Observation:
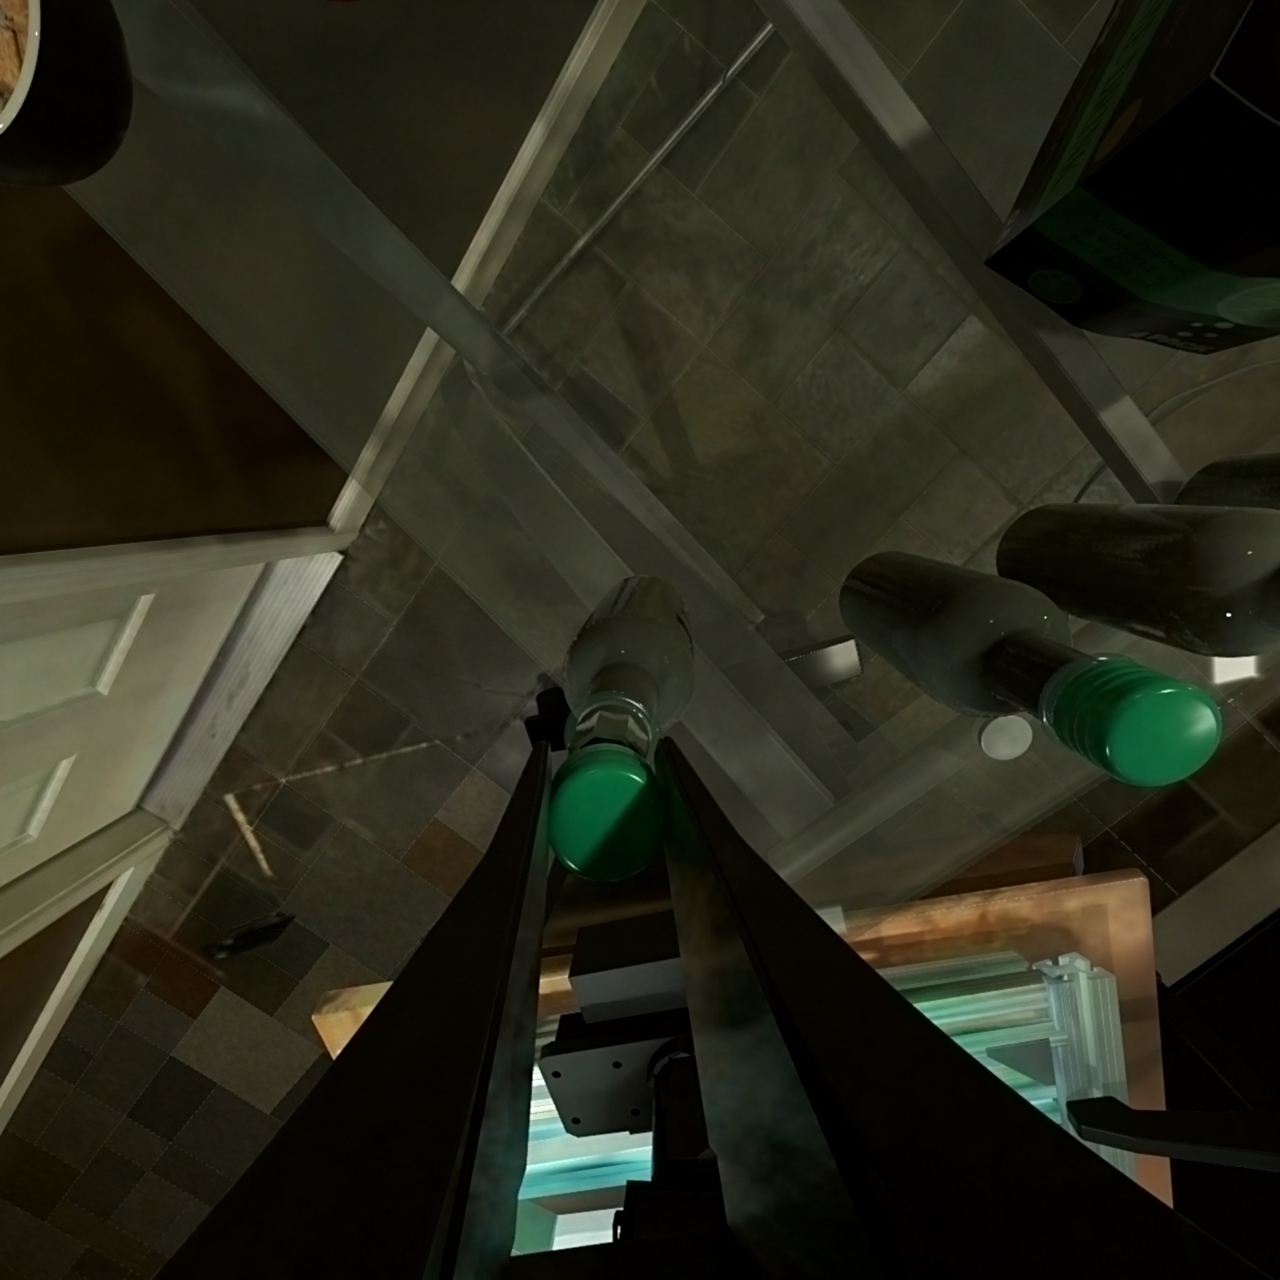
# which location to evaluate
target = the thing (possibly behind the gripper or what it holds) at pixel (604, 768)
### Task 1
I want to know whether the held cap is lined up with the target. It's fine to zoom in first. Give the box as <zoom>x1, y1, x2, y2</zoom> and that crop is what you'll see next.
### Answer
<zoom>500, 710, 700, 910</zoom>
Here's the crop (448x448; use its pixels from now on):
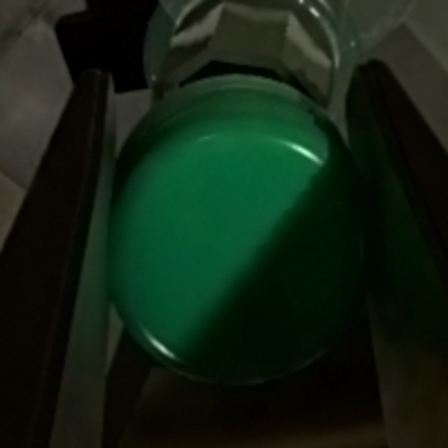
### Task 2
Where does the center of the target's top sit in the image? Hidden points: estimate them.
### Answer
(234, 131)
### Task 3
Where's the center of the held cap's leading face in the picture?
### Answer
(234, 197)
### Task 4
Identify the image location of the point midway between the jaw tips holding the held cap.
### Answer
(224, 82)
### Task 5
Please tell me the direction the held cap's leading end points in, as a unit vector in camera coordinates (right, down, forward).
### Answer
[-0.11, -0.03, 0.99]
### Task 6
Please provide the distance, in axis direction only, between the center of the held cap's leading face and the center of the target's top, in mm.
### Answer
7
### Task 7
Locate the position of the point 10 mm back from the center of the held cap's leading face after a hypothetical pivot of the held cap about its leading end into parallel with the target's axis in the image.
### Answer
(220, 254)
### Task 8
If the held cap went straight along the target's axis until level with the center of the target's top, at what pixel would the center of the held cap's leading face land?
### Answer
(242, 160)
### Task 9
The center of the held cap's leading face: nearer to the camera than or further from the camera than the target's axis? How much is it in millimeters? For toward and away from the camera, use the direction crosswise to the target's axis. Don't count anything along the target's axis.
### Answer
3 mm further
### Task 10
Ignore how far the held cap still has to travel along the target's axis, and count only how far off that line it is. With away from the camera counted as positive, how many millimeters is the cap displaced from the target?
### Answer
3 mm
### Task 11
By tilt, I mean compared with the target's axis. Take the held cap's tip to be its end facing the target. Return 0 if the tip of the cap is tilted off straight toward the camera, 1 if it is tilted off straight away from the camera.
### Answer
1
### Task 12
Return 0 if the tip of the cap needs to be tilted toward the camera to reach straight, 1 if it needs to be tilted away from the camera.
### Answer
0
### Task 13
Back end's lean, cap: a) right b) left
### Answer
a
